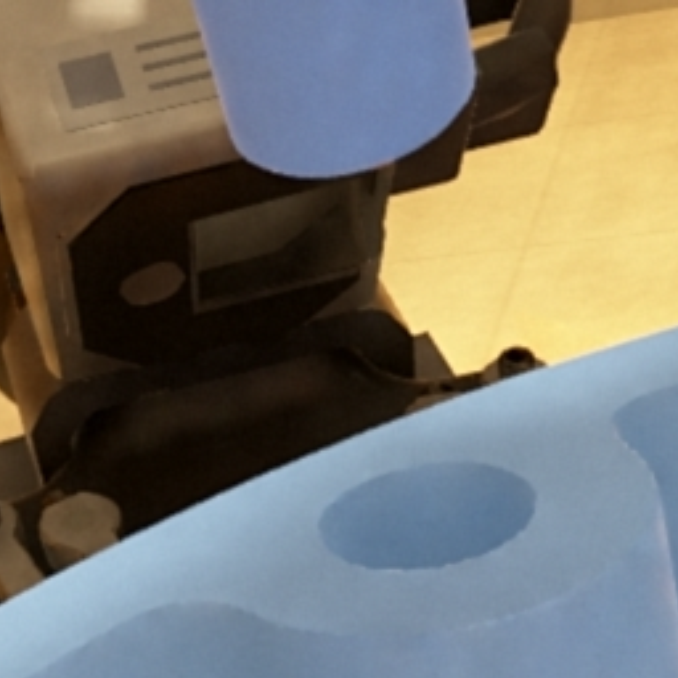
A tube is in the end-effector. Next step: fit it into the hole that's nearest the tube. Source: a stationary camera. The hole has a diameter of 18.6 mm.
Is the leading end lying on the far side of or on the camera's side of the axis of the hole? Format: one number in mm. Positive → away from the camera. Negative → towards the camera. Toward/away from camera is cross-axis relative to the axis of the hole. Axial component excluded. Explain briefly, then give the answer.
Leading end at [354, 113], hole at [426, 513]
Gap along the axis ≈ 33.6 mm
Pushed straight in, it lands at [414, 527]
Its miss has a component of 12.0 px towards the camera
Scale that way ≈ 5.55 px/mm
Offset = 12.0 / 5.55 = 2.2 mm
Answer: -2.2

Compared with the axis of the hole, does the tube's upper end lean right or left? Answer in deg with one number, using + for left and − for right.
4

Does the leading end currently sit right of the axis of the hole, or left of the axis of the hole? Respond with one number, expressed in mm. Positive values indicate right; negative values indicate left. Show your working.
Leading end at [354, 113], hole at [426, 513]
Gap along the axis ≈ 33.6 mm
Pushed straight in, it lands at [414, 527]
Its miss has a component of 14.3 px left
Scale that way ≈ 11.78 px/mm
Offset = 14.3 / 11.78 = 1.2 mm
Answer: -1.2

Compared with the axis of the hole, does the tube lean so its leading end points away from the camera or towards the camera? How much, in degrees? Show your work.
If it were straight, the tube would be seen about 75° from end-on
It's seen about 63° from end-on
Its upper end leans 75 - 63 = 12° towards the camera, so its leading end points away from the camera
Answer: 12° away

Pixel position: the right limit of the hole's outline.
[536, 495]

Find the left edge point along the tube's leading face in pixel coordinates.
[234, 144]

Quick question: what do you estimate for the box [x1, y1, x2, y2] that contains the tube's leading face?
[235, 47, 477, 185]
